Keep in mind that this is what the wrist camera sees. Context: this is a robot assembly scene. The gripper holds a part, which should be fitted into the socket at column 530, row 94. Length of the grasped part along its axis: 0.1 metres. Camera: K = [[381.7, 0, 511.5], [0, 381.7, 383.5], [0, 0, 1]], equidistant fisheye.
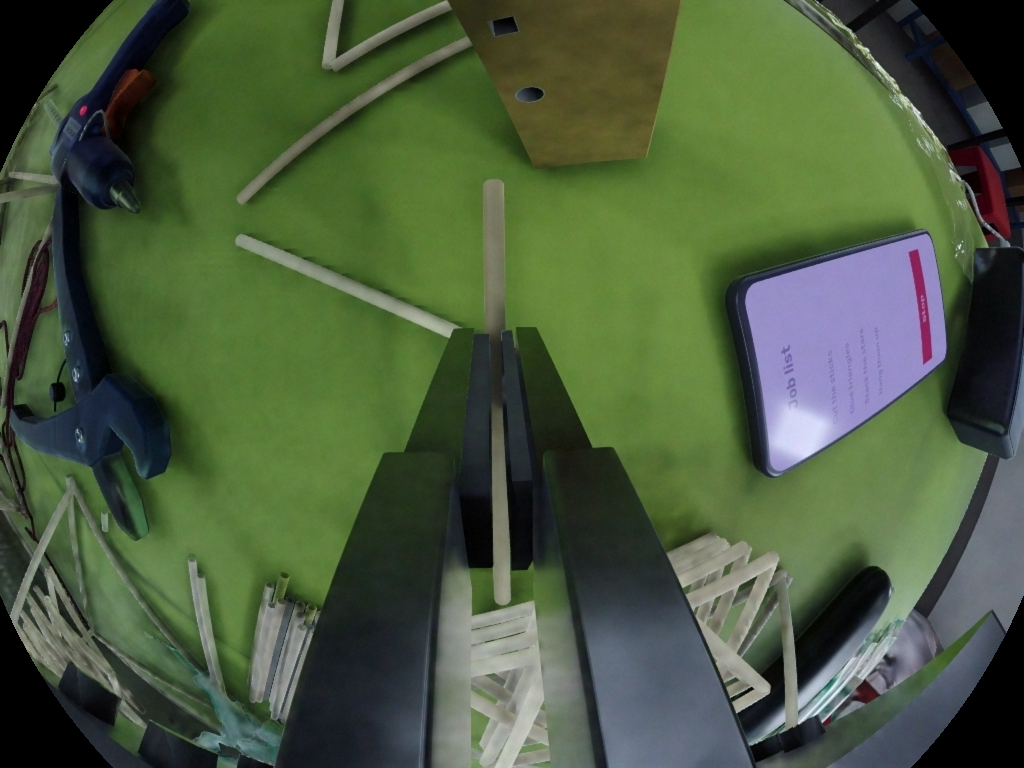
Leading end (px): [493, 181]
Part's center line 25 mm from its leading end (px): [494, 301]
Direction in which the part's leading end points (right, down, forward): [-0.01, -0.98, -0.19]

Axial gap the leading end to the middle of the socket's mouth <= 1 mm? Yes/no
No
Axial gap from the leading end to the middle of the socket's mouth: 18 mm
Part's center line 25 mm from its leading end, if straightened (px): [505, 300]
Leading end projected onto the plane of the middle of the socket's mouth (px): [486, 109]

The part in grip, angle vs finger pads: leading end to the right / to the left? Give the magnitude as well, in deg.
0°

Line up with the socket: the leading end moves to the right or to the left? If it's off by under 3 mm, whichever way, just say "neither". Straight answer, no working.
Right

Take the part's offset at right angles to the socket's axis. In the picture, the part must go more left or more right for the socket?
More right

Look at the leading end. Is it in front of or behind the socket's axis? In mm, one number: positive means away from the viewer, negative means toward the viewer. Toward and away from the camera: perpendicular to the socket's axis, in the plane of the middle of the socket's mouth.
4

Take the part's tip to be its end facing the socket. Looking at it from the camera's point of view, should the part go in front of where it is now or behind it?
front

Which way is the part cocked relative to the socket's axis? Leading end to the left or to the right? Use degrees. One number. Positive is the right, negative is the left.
5

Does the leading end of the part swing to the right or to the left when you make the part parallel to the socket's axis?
Left

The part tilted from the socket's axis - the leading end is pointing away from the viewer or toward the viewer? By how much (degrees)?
3° toward
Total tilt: 6°
